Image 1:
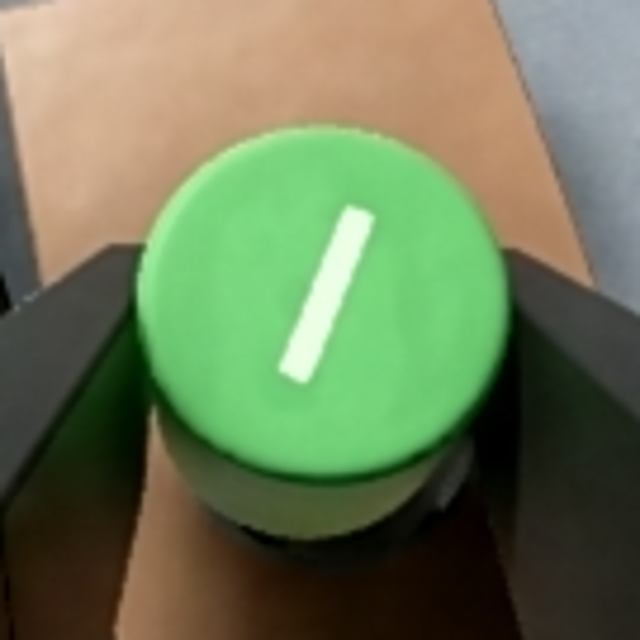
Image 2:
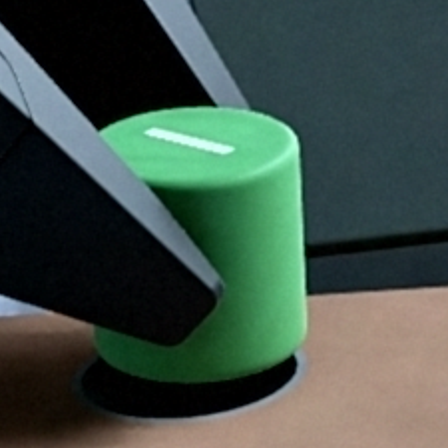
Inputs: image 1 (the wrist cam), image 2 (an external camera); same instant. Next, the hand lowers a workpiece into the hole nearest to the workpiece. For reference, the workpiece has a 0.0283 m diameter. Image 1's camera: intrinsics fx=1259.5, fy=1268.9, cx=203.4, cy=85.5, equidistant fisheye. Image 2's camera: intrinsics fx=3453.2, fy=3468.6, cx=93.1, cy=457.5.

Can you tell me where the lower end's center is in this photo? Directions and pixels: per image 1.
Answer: (303, 392)

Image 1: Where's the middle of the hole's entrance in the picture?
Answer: (331, 409)

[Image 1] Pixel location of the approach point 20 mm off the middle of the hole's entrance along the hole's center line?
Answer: (350, 361)

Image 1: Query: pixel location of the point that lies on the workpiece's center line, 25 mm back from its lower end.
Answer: (324, 307)

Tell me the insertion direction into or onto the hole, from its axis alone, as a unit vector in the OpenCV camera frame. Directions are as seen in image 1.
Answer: [0.02, 0.44, 0.90]

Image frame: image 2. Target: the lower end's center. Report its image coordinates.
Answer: (200, 342)

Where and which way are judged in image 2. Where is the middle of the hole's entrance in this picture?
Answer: (189, 373)

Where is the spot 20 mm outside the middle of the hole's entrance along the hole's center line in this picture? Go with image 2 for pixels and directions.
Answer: (173, 233)

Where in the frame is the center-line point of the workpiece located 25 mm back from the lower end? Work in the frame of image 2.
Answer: (190, 166)

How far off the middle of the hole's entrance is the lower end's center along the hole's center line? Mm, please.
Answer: 3.3 mm

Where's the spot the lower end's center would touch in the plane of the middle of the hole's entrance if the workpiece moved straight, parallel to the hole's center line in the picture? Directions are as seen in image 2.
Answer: (203, 364)

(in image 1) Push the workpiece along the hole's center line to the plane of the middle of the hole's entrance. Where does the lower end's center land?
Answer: (301, 399)

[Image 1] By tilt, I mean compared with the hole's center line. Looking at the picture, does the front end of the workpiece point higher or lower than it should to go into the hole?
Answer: lower

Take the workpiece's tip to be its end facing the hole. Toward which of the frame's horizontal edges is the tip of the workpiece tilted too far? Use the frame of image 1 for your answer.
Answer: Toward the bottom edge

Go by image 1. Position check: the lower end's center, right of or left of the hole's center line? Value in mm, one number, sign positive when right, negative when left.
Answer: -2.9

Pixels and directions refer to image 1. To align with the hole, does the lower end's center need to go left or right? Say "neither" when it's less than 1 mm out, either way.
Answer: Right

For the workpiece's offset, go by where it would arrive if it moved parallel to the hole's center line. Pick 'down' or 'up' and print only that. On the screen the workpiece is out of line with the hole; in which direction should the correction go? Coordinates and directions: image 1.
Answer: down

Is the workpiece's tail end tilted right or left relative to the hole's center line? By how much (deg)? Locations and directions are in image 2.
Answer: Right, 2°

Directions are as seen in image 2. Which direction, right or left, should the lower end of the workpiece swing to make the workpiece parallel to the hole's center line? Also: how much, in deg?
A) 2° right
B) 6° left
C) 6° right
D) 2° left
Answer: A
